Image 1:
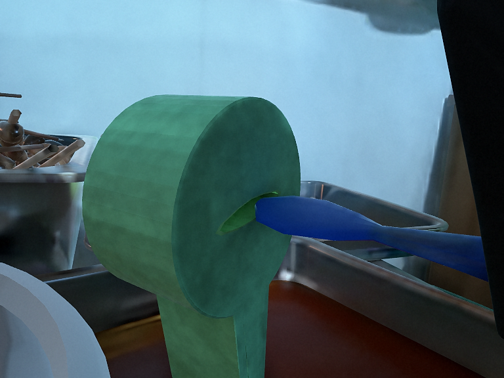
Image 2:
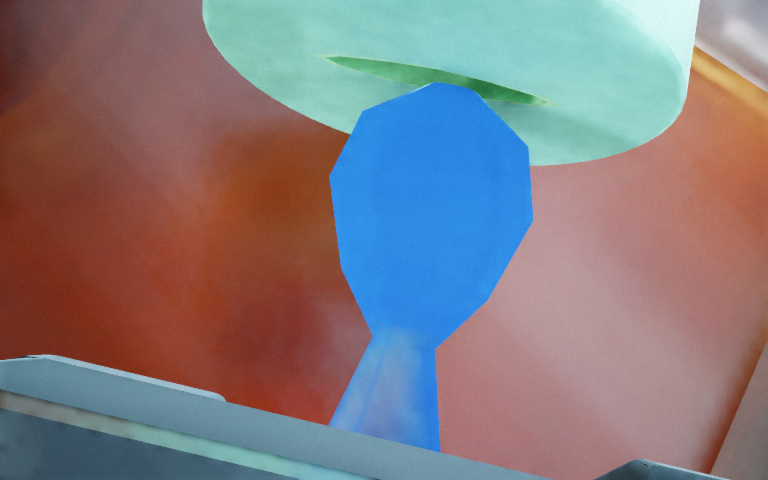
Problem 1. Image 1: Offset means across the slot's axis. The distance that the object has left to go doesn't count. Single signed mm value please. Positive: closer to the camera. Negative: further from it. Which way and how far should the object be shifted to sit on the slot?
2.1
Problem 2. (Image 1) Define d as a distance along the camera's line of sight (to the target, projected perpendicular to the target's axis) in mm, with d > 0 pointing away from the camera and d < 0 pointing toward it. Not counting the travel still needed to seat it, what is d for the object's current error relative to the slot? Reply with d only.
2.1
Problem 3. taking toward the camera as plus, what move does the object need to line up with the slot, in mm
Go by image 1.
+2.1 mm
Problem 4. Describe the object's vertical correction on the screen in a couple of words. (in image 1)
Move it down
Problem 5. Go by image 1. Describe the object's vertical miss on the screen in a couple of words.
Too far up
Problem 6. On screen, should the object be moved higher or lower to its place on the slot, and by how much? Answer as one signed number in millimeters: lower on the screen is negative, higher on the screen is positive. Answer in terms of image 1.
-3.0 mm
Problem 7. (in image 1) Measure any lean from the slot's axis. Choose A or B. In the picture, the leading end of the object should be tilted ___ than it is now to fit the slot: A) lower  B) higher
A
